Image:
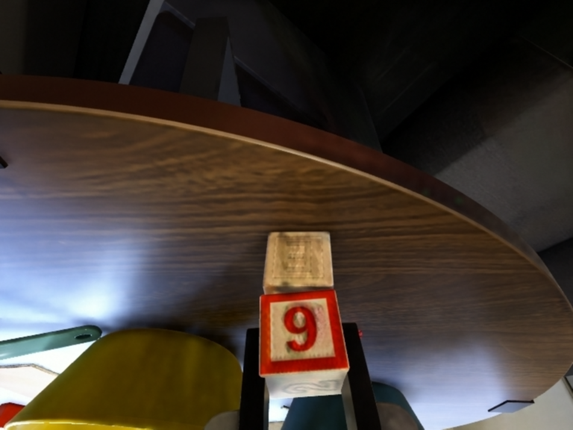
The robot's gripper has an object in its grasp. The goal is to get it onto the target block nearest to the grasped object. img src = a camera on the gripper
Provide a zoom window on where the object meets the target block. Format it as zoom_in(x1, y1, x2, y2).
zoom_in(190, 270, 340, 420)
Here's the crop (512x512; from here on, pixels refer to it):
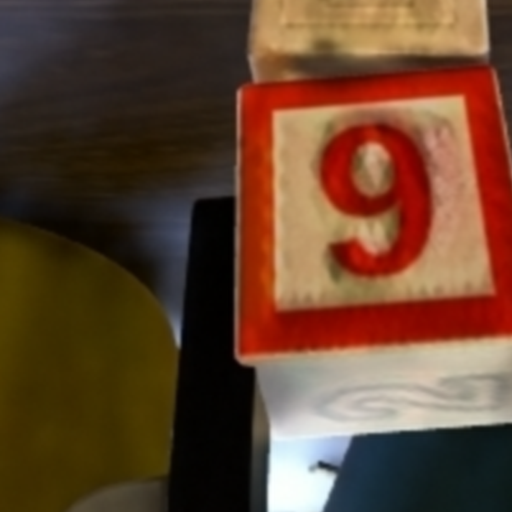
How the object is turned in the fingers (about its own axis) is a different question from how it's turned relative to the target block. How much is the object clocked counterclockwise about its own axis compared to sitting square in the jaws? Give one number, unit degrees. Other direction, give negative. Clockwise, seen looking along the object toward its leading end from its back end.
2
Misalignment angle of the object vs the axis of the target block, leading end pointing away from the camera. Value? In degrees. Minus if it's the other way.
1
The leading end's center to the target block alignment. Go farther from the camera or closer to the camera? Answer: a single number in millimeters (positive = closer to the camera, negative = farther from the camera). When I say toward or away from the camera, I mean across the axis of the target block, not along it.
0.3
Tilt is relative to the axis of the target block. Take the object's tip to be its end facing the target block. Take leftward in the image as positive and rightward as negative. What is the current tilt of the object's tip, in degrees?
5°
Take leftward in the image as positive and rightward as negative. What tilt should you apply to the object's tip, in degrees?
-5°
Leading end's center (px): (369, 132)
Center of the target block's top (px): (370, 113)
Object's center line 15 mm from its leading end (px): (379, 254)
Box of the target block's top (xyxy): [242, 53, 491, 165]
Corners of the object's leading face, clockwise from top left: (235, 78), (494, 59), (483, 177), (264, 193)
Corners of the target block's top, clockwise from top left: (242, 53), (491, 54), (482, 165), (269, 162)
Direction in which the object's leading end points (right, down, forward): [-0.05, -0.72, 0.70]
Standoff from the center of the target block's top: 2.4 mm
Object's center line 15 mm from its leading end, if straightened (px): (367, 255)
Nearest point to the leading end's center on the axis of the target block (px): (370, 131)
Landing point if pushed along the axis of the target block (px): (370, 114)
